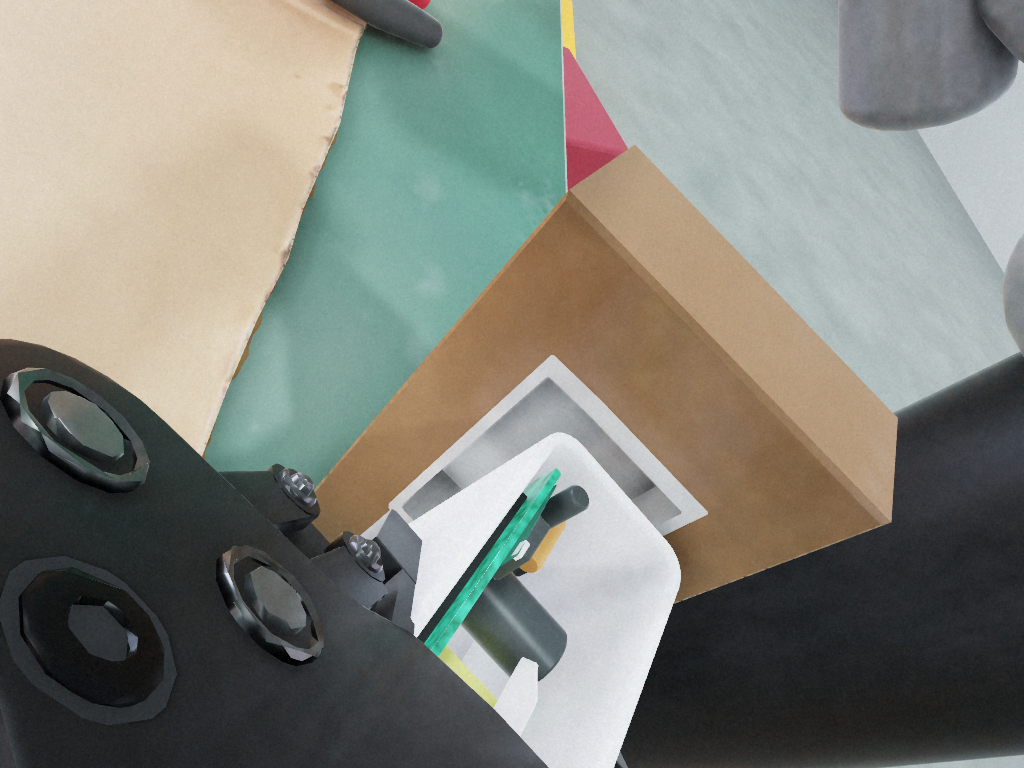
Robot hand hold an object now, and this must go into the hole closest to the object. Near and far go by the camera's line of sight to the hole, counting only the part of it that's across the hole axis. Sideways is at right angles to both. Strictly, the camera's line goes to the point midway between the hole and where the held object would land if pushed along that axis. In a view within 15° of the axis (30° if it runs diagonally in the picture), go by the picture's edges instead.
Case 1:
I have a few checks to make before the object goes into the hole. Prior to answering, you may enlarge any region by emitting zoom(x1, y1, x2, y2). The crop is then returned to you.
zoom(320, 238, 850, 768)
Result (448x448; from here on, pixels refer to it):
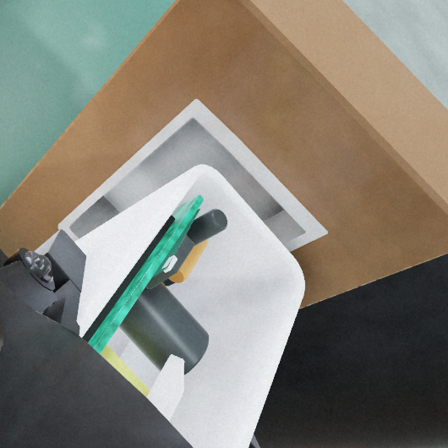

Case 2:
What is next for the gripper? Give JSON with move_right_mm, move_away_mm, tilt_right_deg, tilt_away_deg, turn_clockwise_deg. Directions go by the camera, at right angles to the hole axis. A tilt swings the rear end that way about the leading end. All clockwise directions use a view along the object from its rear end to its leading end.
{"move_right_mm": -3.2, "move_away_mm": 0.0, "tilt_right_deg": 0, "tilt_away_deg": 1, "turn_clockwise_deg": -4}

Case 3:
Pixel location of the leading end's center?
(165, 259)

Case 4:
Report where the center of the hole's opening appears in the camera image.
(169, 228)

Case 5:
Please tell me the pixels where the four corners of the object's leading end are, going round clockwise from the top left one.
(60, 252), (209, 159), (306, 270), (134, 331)

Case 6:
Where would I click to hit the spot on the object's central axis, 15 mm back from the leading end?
(130, 312)

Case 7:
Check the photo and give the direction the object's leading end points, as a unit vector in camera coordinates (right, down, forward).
[0.45, -0.49, 0.75]

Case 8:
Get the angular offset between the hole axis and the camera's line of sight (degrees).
51 deg

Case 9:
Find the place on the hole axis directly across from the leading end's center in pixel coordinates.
(153, 250)

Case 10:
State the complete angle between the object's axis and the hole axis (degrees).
1 deg
